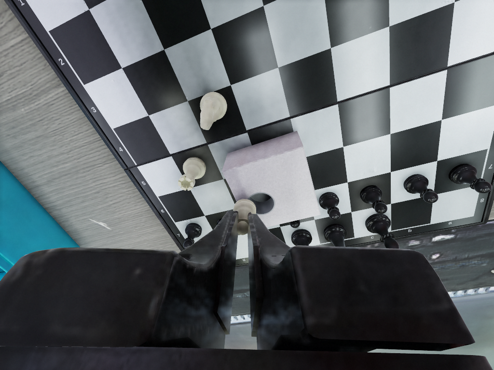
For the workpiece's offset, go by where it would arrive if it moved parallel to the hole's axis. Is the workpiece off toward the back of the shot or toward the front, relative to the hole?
Toward the back
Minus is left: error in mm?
-11.0 mm
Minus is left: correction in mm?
11.0 mm
